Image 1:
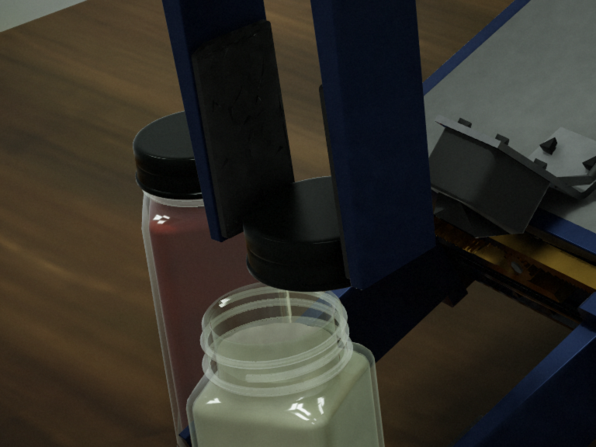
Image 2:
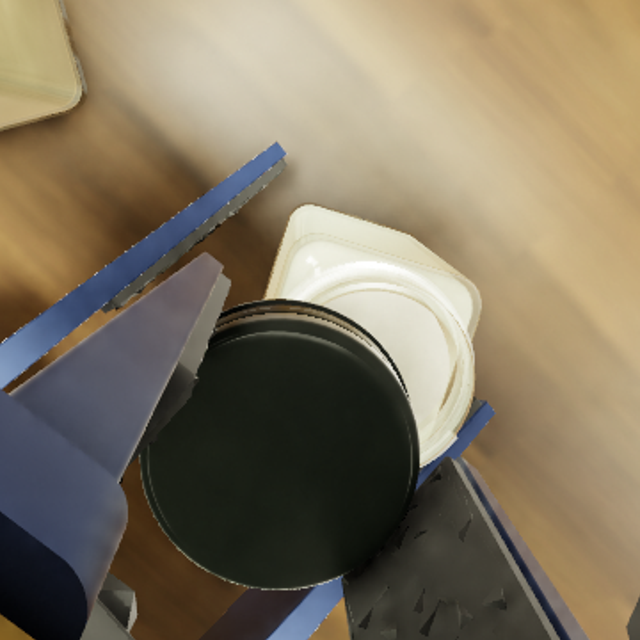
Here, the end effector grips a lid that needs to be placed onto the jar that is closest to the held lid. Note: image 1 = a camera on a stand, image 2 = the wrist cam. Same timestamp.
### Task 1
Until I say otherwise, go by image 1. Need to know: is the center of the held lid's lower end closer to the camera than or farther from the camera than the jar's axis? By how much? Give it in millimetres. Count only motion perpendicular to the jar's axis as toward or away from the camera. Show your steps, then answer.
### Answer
Image 1: leading end at [328, 253], jar at [271, 311]
Image 2: leading end at [279, 428], jar at [372, 380]
Let g be the gap along the axis, d the offset away from image 1's camera, and s the offset to the right in image 1
s ≈ 16.1 mm
In image 1 it looks 12.4 mm out along the axis: 0.88 g + 0.47 d - 0.01 s = 12.4
In image 2 it looks 2.5 mm out along the axis: 0.3 g + 0.94 d - 0.16 s = 2.5
Solving: g = 13.7 mm, d = 1.0 mm
Answer: farther, 1.0 mm
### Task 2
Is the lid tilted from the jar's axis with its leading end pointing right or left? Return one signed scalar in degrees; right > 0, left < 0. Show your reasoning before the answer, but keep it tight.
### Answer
Leading end at [328, 253]
10 mm back along its center line: [323, 217]
If it were straight, that would be at [324, 217]
The difference has a component of 0.9 px left
At about 4.03 px/mm, that's 0.9 / 4.03 = 0.2 mm
Its back end leans asin(0.2 / 10) = 1° that way, so its leading end points right
Answer: 1
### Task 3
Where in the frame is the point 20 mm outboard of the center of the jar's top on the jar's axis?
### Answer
[261, 241]
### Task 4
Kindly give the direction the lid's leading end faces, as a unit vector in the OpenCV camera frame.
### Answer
[0.14, 0.89, 0.43]
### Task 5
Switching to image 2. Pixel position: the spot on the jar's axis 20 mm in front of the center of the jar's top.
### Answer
[385, 420]
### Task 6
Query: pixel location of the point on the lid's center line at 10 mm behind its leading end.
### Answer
[280, 453]
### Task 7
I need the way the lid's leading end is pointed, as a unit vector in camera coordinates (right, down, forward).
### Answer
[-0.01, -0.11, 0.99]
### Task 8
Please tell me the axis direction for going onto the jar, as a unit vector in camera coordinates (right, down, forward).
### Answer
[0.01, -0.11, 0.99]
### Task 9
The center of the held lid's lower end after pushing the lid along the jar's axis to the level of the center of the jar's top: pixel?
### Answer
[281, 400]
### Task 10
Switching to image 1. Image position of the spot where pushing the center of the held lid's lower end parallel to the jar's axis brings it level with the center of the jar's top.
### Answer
[334, 301]
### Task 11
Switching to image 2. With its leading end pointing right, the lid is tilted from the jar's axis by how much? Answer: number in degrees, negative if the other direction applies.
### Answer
-1
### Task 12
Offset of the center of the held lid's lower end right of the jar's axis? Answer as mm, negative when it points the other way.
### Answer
-16.1
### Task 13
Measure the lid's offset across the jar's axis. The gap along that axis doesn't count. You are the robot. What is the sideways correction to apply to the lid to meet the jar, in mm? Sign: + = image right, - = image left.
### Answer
+16.1 mm
